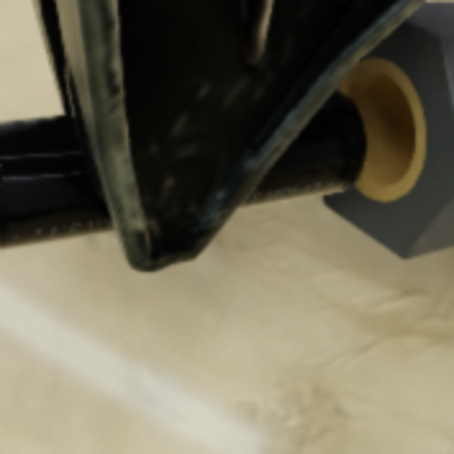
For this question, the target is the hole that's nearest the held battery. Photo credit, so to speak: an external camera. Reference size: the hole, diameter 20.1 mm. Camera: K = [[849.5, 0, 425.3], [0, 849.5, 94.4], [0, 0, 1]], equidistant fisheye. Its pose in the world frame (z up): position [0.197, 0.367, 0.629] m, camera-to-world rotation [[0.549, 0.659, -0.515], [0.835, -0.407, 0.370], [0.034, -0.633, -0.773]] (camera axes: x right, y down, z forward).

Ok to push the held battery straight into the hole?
No. Swing the held battery's back end 3.0° towards the camera, pivoting on its leading end. Shift the held battery 0.6 mm up in the image and 6.2 mm towards the camera. Then slide it straight in.
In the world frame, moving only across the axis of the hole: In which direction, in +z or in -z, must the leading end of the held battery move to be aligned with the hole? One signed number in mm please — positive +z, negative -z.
4.5
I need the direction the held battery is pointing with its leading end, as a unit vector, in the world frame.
[0.04, 0.91, -0.42]
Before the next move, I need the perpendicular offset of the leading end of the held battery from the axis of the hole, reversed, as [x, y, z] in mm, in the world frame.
[3.7, 2.3, 4.5]
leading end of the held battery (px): x=342, y=138
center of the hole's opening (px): x=376, y=130
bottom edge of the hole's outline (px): x=384, y=187
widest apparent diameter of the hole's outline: 115 px
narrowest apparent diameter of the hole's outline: 73 px
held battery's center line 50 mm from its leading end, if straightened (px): x=72, y=174
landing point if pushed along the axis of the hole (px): x=355, y=136
